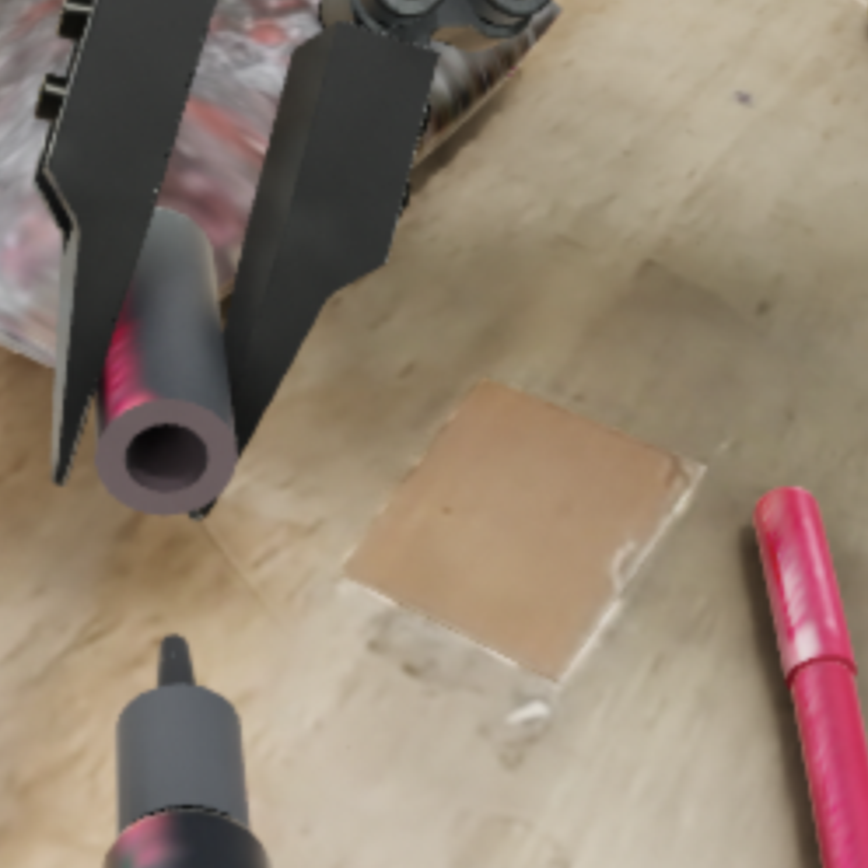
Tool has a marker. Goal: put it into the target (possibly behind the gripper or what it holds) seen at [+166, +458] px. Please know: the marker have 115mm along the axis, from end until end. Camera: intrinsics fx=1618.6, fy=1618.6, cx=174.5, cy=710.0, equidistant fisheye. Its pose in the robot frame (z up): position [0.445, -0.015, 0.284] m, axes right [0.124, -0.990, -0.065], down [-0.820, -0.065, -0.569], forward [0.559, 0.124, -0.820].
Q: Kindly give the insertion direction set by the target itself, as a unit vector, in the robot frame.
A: [0.96, 0.17, -0.20]

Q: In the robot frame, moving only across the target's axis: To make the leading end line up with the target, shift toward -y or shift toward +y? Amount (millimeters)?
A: -y, 0.3 mm

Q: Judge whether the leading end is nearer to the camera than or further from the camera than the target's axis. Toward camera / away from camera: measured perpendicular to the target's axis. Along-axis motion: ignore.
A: further

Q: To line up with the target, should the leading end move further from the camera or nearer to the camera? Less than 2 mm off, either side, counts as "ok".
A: nearer

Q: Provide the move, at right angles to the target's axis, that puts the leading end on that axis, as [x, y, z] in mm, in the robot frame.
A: [1.0, -0.3, 4.4]

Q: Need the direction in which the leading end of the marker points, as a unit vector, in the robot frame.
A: [0.96, 0.17, -0.21]

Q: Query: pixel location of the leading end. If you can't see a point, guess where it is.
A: (173, 643)

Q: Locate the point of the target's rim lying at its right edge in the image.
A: (208, 456)

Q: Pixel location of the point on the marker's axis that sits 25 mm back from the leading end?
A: (183, 831)

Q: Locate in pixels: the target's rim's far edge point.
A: (168, 492)

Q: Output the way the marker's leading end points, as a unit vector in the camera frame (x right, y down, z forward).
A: [-0.03, -0.68, 0.73]

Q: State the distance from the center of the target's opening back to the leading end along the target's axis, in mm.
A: 25.1 mm

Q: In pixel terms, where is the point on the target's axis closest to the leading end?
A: (175, 607)

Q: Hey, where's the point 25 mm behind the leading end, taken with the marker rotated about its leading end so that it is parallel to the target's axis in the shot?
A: (184, 833)

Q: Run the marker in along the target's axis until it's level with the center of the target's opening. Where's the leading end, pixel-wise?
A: (165, 492)

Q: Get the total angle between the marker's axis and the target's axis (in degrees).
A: 1°
